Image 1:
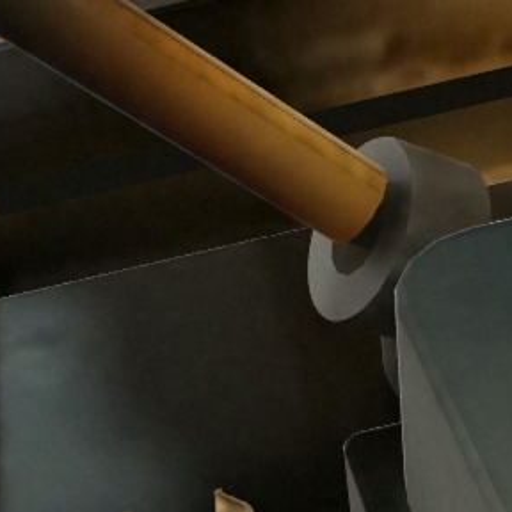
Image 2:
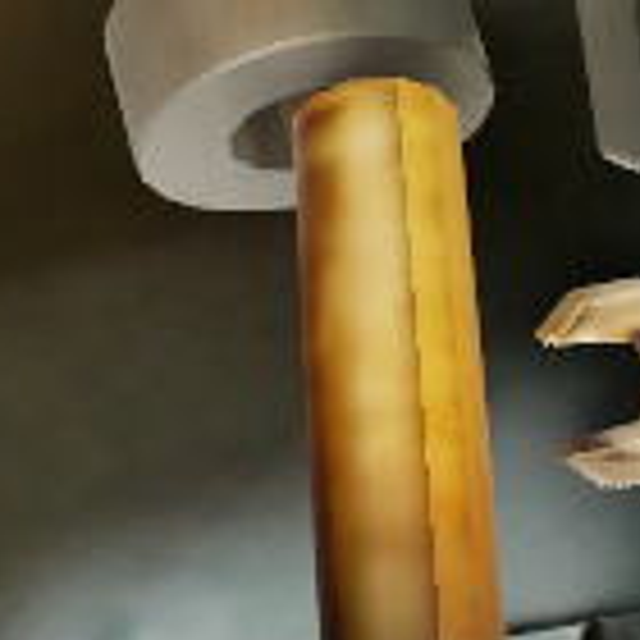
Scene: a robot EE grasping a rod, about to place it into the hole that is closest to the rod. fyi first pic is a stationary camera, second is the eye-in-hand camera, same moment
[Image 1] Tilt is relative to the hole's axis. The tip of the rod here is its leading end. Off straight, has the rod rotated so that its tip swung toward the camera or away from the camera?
Toward the camera
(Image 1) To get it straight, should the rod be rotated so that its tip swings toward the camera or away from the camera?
Away from the camera
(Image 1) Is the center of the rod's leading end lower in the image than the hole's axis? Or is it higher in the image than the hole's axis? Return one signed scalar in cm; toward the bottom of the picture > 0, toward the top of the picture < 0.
-0.35
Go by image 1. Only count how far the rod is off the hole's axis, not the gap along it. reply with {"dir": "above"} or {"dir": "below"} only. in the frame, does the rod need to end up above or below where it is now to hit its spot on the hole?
{"dir": "below"}
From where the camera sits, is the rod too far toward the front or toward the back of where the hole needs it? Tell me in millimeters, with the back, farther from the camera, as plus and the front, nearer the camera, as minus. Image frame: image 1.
-6.0 mm
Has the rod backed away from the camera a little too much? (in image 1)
No
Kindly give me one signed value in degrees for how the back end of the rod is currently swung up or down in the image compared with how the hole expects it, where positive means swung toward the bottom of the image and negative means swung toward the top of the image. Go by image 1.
-12.9°
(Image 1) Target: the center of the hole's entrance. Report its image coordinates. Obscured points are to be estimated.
[356, 229]
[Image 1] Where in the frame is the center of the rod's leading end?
[359, 205]
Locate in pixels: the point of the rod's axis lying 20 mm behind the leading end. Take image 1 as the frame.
[250, 137]
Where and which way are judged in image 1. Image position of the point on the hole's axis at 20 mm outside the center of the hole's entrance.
[243, 194]
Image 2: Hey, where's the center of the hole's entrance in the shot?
[317, 129]
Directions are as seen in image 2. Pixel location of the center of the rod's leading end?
[375, 125]
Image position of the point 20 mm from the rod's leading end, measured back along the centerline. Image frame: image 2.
[388, 315]
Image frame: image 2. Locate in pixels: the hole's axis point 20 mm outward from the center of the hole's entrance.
[371, 321]
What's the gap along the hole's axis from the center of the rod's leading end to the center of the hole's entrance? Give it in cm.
0.41 cm
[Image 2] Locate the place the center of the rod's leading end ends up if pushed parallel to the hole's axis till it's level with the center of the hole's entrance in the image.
[363, 87]
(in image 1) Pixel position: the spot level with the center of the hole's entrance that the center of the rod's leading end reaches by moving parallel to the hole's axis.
[381, 213]
